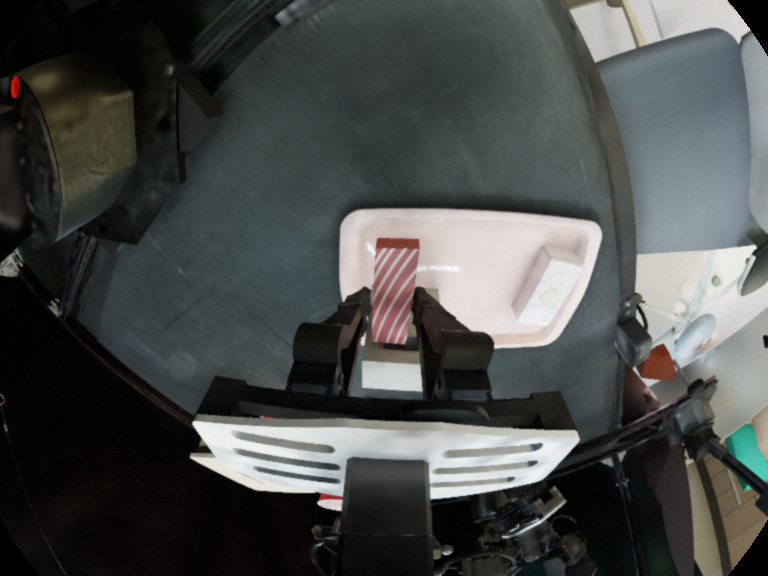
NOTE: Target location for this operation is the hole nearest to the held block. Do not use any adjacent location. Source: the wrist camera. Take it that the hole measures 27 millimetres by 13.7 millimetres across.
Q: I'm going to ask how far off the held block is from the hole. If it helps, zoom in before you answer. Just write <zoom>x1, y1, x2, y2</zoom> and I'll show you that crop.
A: <zoom>300, 210, 470, 380</zoom>
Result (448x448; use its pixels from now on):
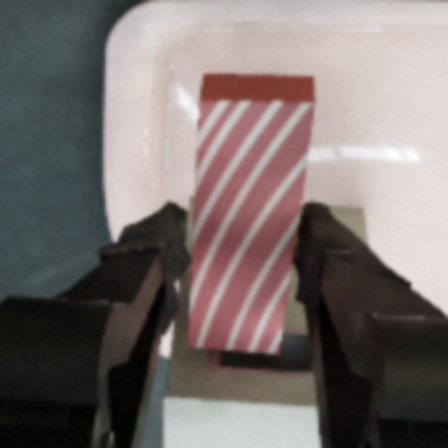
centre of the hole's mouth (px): (269, 350)
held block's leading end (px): (234, 336)
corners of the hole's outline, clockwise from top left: (221, 328), (318, 335), (319, 373), (218, 366)
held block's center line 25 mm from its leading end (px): (240, 267)
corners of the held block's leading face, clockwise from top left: (191, 318), (279, 325), (278, 355), (187, 347)
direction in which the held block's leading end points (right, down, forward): [-0.05, 0.80, 0.60]
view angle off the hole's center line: 41°
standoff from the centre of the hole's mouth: 2.2 mm
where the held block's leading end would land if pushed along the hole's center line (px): (233, 341)
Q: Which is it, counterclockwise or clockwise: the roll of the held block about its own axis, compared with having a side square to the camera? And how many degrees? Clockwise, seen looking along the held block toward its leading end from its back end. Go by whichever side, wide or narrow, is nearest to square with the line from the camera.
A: 0°
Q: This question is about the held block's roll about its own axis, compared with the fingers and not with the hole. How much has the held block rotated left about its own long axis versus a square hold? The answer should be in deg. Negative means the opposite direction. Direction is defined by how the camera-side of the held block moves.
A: 2
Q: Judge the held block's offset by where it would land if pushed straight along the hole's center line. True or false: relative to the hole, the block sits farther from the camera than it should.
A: True
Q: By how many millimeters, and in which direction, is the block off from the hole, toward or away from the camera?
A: 1.8 mm away from the camera
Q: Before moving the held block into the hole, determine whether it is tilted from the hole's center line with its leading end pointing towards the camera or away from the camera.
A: towards
